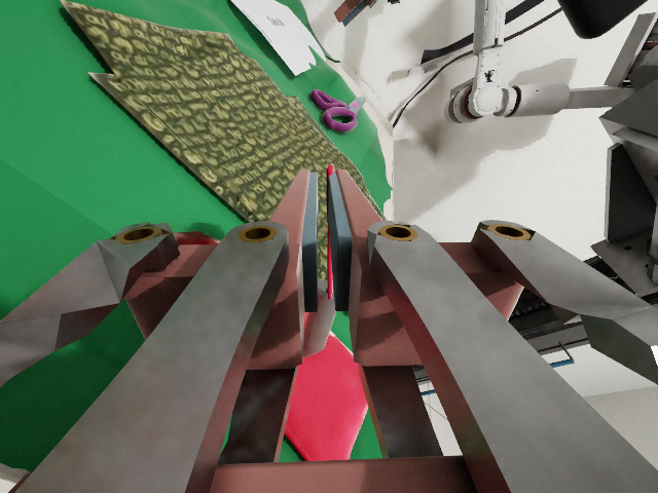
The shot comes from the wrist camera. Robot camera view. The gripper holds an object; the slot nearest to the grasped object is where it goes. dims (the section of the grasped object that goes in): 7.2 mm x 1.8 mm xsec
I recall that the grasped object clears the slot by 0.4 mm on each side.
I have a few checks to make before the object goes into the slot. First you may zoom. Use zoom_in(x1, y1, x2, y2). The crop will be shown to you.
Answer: zoom_in(270, 230, 380, 340)
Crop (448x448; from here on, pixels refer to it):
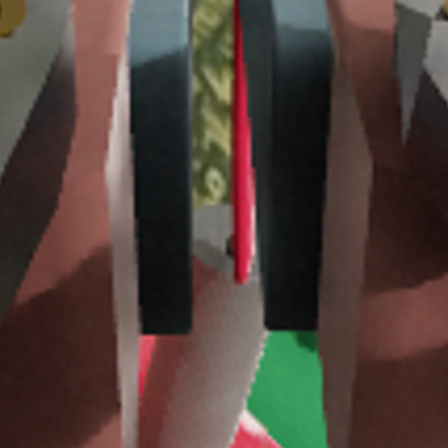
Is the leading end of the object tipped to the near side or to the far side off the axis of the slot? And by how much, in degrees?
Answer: Near side, 4 deg
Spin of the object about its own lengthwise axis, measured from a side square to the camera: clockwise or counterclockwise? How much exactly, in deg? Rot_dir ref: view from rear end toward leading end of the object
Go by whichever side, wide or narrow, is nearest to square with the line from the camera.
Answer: Hard to tell from this view: probably between 33 deg clockwise and 5 deg clockwise. A closer look or another angle would help.
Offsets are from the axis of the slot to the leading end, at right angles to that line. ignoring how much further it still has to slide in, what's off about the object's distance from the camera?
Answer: it's too close
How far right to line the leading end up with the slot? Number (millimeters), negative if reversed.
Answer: -1.8
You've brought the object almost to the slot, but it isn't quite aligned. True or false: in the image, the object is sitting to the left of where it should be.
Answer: False
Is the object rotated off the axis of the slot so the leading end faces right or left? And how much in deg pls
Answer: Right, 13 deg
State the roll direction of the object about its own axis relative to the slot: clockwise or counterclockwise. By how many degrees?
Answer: Unclear from this view: probably between 30 deg clockwise and 2 deg clockwise. A closer look or another angle would help.
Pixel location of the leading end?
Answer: [243, 271]
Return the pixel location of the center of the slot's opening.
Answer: [238, 239]
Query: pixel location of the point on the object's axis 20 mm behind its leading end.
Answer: [245, 123]
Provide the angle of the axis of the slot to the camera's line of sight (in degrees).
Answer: 52 deg
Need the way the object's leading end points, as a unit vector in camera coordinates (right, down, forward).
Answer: [0.00, 0.91, 0.41]
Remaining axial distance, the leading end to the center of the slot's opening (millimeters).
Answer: 1.7 mm
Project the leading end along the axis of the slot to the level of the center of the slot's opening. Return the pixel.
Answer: [240, 281]
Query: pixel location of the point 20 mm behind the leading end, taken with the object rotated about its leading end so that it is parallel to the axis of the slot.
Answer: [283, 136]
